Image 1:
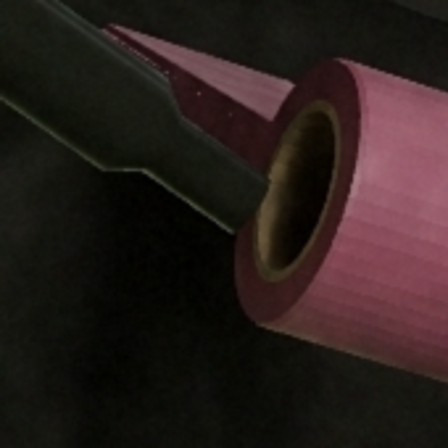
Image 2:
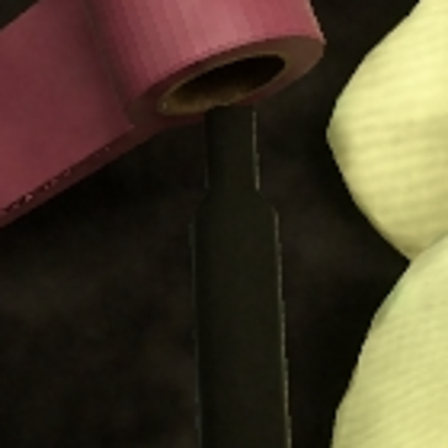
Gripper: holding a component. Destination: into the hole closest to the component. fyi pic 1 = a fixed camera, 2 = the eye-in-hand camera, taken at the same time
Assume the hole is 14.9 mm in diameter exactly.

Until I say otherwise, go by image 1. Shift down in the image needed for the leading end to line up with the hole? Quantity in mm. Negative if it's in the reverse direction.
-2
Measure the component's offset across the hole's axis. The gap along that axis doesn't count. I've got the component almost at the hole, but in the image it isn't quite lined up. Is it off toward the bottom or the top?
bottom
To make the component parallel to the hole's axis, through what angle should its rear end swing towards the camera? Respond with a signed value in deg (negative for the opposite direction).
+6
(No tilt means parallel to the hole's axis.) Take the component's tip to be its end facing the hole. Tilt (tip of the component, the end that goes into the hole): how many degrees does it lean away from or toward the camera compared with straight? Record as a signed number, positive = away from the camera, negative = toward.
-6°
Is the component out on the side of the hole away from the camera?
Yes
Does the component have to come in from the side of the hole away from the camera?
Yes
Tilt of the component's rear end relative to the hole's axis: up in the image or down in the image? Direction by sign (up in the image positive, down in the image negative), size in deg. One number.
+17
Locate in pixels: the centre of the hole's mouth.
(296, 190)
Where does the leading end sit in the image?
(250, 205)
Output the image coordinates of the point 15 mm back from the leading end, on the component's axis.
(116, 111)
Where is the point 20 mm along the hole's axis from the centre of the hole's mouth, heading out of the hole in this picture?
(93, 127)
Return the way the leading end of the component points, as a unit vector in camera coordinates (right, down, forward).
[0.80, 0.57, 0.19]
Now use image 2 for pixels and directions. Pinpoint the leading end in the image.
(228, 114)
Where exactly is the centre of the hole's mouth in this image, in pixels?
(224, 84)
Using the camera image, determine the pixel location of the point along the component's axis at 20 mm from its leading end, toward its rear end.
(235, 272)
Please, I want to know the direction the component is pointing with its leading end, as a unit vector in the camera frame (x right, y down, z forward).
[0.02, -0.94, 0.34]
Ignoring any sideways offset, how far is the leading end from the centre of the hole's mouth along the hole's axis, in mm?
3 mm
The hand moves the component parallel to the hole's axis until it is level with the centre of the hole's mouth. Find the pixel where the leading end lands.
(221, 95)
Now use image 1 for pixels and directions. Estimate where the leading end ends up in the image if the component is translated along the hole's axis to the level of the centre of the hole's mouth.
(275, 213)
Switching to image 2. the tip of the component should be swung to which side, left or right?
left
